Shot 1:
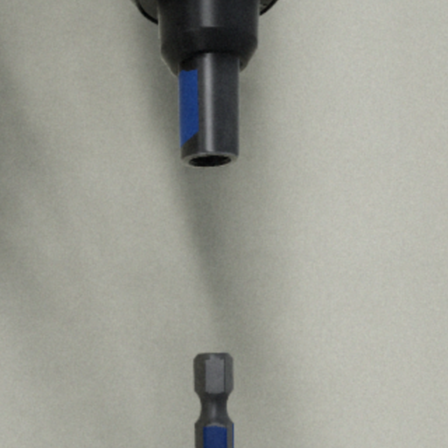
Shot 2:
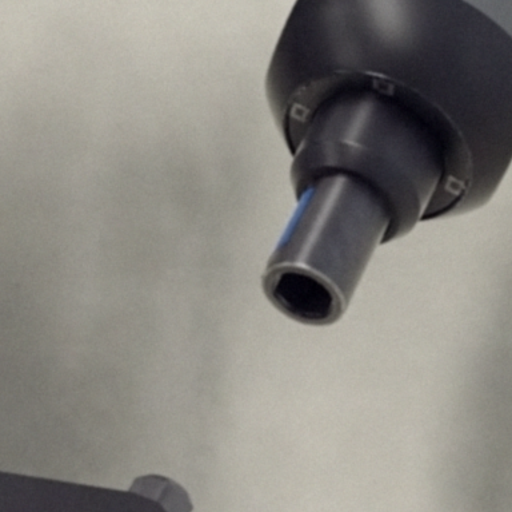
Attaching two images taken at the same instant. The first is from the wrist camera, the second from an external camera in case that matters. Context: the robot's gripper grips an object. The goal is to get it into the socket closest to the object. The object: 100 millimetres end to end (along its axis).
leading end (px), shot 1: (213, 352)
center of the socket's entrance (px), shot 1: (209, 161)
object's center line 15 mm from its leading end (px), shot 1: (214, 435)
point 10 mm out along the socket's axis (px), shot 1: (210, 222)
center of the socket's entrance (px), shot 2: (302, 296)
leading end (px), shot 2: (165, 492)
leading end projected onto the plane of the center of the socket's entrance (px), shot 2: (288, 257)
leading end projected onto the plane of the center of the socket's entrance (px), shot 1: (211, 151)
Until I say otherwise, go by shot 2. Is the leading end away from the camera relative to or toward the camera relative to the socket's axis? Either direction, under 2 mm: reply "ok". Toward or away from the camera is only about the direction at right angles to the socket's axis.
toward
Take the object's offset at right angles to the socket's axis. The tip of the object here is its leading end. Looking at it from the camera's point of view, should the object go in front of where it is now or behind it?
behind
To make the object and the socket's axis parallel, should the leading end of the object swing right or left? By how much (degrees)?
left, 1.8°
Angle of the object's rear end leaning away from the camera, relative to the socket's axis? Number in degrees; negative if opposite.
-2.6
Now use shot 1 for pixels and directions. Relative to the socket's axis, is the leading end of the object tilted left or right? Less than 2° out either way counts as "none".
none
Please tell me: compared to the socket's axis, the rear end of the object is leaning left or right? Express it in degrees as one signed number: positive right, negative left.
0.1
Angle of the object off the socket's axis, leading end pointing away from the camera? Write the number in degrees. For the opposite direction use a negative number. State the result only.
3.1
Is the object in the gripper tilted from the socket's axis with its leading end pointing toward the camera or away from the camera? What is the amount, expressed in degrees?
away, 3.1°
